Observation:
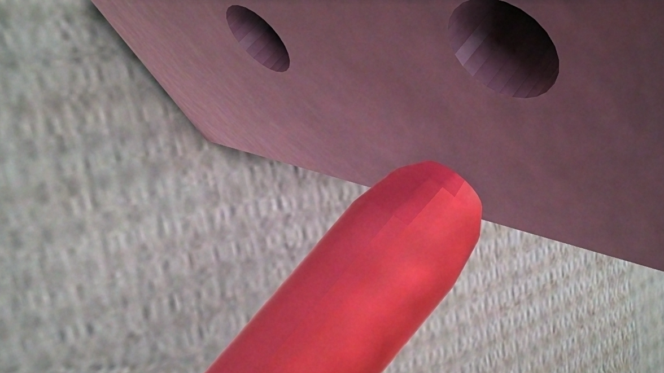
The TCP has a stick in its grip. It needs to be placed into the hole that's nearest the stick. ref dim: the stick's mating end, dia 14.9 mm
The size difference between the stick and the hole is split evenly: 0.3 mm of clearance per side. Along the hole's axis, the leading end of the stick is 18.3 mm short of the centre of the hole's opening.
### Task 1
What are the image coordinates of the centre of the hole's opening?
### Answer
[501, 50]
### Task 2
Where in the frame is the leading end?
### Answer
[450, 187]
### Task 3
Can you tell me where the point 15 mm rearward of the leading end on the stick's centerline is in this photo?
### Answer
[368, 281]
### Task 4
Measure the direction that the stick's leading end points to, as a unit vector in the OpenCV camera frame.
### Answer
[0.66, -0.70, 0.27]
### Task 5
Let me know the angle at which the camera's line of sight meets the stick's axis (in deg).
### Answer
67
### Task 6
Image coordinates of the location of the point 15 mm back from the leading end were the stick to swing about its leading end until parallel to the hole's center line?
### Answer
[377, 285]
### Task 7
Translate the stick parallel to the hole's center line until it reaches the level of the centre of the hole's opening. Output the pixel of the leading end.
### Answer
[527, 85]
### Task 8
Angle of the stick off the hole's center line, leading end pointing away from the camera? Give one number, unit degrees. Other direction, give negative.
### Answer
-3
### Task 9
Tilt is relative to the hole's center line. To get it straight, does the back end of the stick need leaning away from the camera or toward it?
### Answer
Toward the camera
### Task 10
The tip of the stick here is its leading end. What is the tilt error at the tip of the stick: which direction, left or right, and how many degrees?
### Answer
Right, 4°
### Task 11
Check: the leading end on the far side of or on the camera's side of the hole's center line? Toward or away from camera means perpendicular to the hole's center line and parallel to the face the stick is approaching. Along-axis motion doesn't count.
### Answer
Far side
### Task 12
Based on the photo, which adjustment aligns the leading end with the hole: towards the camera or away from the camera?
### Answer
Towards
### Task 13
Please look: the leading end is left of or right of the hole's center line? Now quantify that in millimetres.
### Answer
5 mm right
